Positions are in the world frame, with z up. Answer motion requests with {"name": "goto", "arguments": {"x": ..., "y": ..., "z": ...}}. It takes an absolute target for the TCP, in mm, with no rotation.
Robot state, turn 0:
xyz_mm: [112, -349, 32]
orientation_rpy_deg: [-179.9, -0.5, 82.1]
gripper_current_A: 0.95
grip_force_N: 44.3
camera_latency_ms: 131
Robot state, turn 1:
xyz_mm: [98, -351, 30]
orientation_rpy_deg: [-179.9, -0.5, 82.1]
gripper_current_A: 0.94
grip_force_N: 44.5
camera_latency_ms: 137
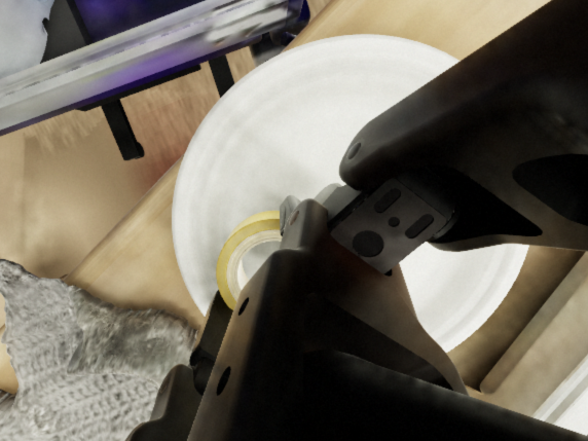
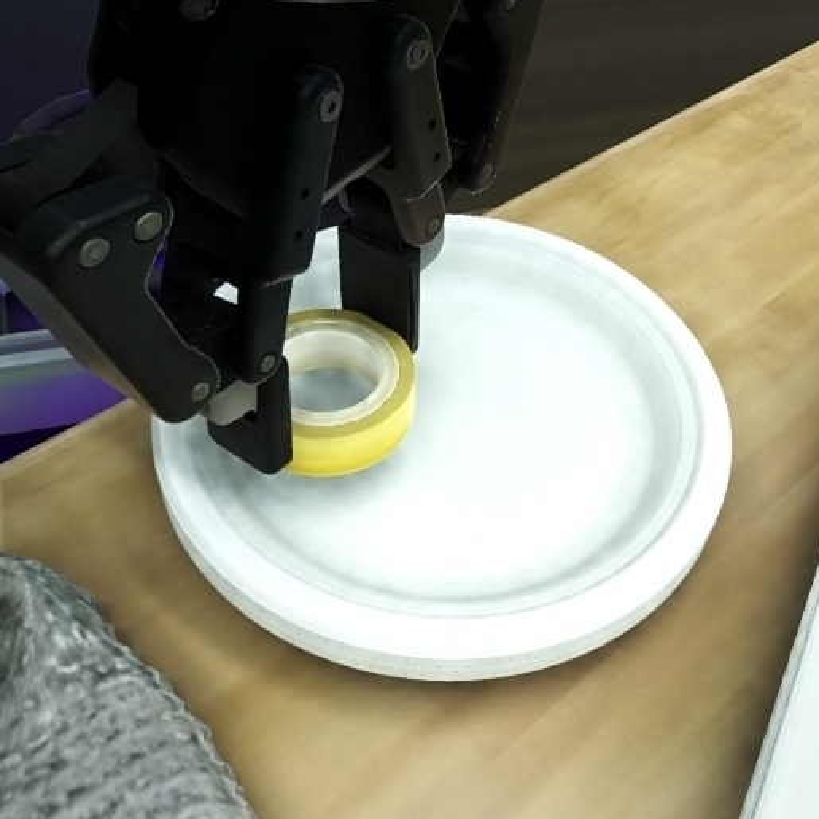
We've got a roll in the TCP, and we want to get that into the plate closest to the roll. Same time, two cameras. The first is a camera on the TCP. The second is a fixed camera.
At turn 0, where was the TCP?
[112, -349, 32]
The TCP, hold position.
{"name": "goto", "arguments": {"x": 98, "y": -351, "z": 30}}
